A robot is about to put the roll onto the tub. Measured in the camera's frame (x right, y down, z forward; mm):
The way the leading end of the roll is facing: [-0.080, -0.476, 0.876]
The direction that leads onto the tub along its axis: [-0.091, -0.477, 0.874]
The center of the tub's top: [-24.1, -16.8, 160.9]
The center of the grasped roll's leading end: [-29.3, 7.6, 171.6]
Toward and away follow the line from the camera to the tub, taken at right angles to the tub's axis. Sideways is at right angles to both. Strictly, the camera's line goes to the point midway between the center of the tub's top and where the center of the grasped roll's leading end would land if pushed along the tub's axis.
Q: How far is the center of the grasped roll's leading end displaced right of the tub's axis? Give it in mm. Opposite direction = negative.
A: -0.8

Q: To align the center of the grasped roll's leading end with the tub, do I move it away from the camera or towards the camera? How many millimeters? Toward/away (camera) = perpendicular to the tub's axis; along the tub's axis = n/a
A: 27.1 mm towards

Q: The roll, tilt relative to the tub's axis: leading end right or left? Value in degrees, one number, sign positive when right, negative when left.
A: 1
